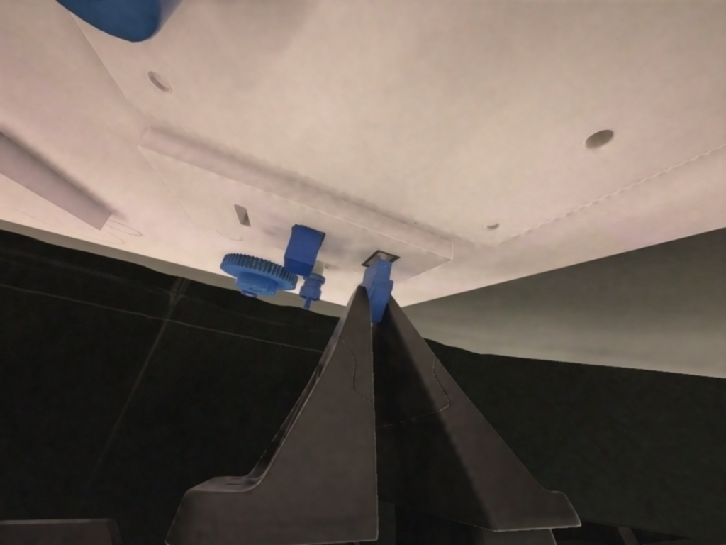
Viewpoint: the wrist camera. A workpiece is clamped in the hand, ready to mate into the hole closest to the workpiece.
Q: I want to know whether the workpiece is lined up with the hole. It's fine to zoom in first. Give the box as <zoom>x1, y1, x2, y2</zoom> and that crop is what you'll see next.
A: <zoom>320, 230, 430, 340</zoom>
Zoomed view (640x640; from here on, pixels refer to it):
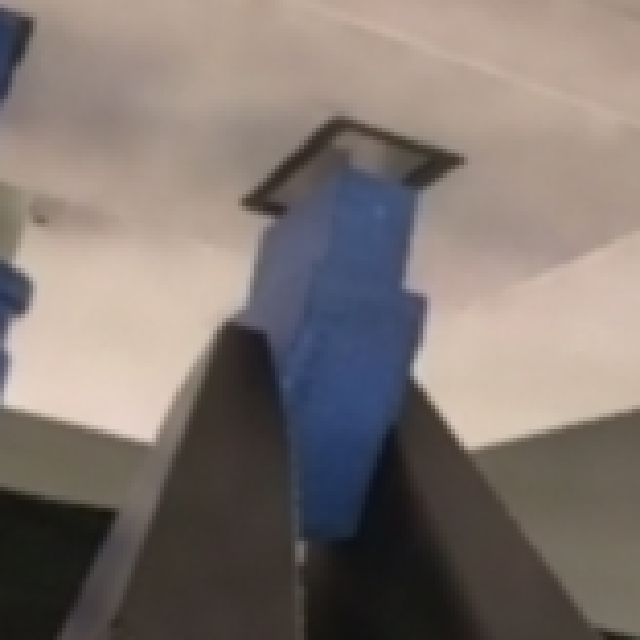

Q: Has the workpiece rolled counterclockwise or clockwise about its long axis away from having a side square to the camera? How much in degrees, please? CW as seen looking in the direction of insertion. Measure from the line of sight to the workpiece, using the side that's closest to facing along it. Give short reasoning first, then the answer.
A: Across its leading end, its midline runs from (299, 200) to (369, 223)
Square to the camera, that would run from (296, 205) to (373, 218)
So it's rolled about 20° clockwise
=> 20° clockwise

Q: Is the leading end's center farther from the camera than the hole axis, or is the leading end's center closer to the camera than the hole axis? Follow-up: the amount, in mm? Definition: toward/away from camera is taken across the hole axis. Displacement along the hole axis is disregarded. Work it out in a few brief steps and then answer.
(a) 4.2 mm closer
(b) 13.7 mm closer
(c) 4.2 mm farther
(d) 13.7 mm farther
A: Leading end at (334, 212), hole at (342, 184)
Gap along the axis ≈ 4.4 mm
Pushed straight in, it lands at (343, 164)
Its miss has a component of 20.0 px closer to the camera
Scale that way ≈ 4.71 px/mm
Offset = 20.0 / 4.71 = 4.2 mm
=> a

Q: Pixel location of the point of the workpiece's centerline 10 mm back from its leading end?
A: (314, 325)

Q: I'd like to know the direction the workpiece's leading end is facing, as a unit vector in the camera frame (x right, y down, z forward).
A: [0.19, -0.92, 0.33]

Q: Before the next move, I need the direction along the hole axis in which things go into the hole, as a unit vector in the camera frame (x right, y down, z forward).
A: [0.18, -0.92, 0.34]

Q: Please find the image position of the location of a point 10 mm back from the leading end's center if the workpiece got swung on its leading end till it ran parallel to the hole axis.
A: (315, 325)

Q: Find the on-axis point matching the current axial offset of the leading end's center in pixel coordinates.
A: (334, 230)
